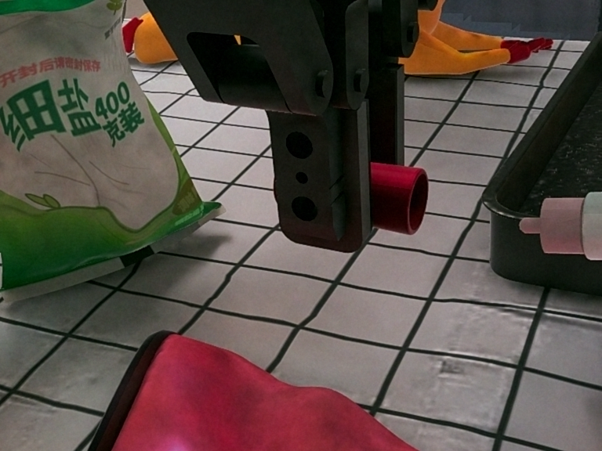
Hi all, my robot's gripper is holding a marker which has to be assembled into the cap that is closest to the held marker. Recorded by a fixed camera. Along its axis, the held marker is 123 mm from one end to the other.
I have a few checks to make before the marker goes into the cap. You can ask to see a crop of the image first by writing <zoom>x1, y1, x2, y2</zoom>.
<zoom>332, 70, 602, 340</zoom>
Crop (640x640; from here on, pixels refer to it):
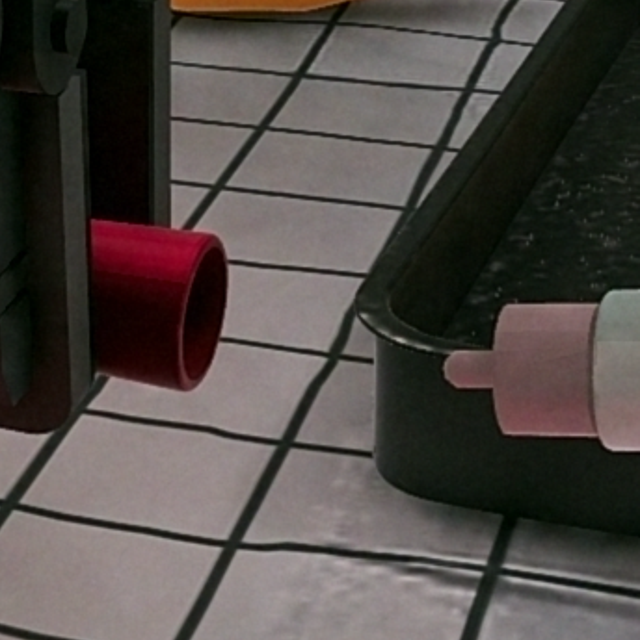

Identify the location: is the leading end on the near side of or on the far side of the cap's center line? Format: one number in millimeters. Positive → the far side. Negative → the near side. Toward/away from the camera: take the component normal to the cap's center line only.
2.5

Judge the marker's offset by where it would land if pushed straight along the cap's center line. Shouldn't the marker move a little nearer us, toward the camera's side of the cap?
Yes

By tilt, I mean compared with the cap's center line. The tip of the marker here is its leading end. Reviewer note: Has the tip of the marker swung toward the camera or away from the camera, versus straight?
The tip has swung 5° away from the camera.

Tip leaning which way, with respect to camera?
Away from the camera.

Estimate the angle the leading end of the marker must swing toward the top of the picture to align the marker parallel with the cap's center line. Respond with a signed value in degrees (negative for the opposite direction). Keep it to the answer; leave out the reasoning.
9

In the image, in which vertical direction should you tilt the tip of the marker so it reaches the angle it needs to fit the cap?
Up

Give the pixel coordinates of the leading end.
x=444, y=368

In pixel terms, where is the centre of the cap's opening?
x=204, y=313

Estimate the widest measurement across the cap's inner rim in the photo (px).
135 px

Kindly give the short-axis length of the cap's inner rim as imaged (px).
38 px

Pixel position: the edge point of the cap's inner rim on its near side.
x=185, y=310

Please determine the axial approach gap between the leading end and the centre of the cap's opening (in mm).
24.1 mm

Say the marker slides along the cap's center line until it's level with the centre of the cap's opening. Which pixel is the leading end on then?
x=209, y=328

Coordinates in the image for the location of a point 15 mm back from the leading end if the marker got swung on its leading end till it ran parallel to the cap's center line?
x=603, y=395

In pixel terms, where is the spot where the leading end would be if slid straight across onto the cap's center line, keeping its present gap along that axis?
x=443, y=353
